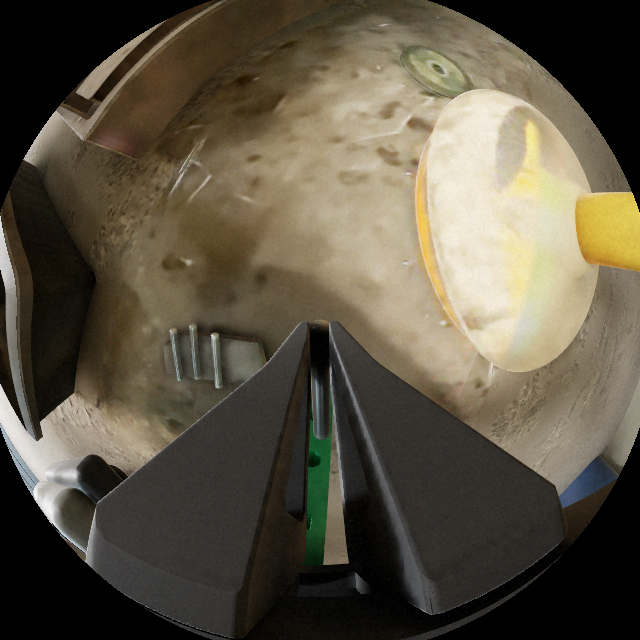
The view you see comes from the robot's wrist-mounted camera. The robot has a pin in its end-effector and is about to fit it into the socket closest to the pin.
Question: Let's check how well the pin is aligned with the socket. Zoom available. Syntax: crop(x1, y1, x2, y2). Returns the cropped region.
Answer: crop(260, 380, 390, 510)
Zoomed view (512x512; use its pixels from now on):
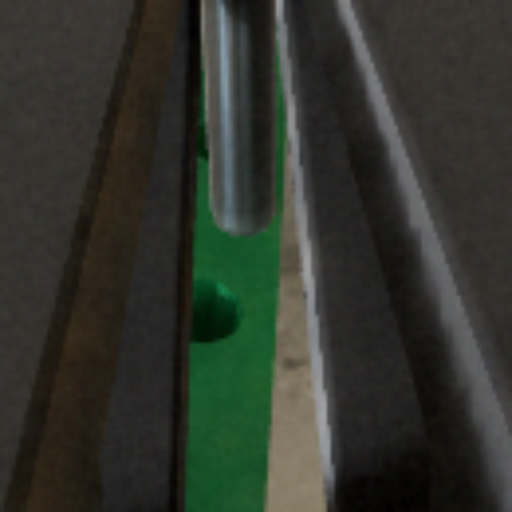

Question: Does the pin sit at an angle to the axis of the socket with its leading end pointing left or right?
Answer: Right

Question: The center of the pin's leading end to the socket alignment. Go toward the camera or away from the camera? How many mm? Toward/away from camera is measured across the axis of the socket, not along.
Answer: Away, 3.1 mm

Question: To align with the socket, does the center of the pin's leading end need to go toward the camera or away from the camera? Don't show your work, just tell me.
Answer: Away

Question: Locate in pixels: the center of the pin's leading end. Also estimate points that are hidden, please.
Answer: (244,220)

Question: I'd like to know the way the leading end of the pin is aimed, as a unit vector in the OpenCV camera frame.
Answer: [0.02, 0.96, 0.28]

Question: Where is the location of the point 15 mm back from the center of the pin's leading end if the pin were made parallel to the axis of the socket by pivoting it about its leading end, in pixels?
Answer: (257,121)

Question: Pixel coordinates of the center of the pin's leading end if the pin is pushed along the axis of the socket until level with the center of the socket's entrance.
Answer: (228,331)

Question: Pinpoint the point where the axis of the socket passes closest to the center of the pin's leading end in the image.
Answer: (211,199)
